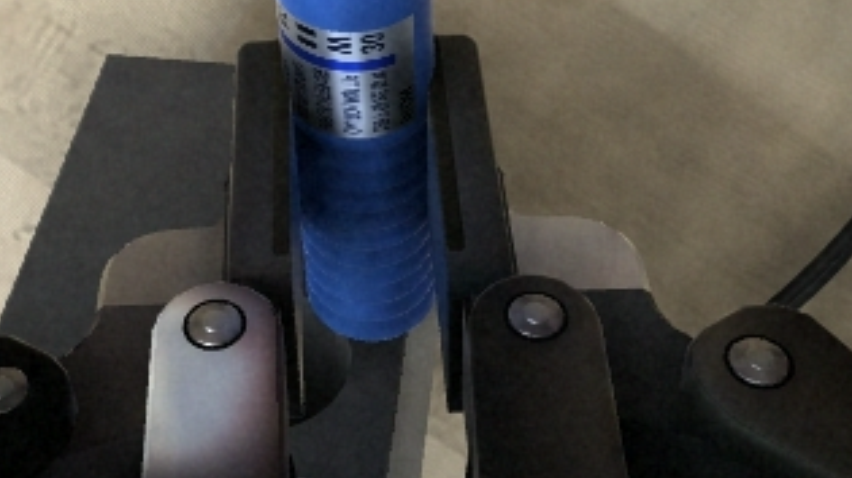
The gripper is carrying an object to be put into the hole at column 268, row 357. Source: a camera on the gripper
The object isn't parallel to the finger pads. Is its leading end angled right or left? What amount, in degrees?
1° right

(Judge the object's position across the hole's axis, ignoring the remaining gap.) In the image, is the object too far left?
No

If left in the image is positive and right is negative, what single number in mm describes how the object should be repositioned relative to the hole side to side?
+14.2 mm

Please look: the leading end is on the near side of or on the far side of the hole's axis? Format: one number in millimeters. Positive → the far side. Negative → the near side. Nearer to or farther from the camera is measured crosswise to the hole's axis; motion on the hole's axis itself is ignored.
1.0

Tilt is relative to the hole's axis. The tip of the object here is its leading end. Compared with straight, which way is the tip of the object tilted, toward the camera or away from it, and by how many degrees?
Away from the camera, 2°

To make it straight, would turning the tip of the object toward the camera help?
Yes

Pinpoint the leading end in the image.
x=372, y=287

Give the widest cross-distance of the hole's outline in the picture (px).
164

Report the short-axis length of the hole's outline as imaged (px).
137

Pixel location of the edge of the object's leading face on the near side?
x=378, y=342

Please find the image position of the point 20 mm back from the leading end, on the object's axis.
x=365, y=184

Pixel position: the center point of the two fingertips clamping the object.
x=360, y=102

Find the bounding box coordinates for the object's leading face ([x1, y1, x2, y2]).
[307, 236, 437, 343]

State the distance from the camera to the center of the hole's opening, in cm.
20.4 cm

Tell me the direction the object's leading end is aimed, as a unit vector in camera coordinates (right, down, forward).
[0.08, 0.78, 0.62]

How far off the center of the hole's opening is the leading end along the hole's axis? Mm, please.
11.3 mm

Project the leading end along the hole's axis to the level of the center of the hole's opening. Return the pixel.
x=374, y=342
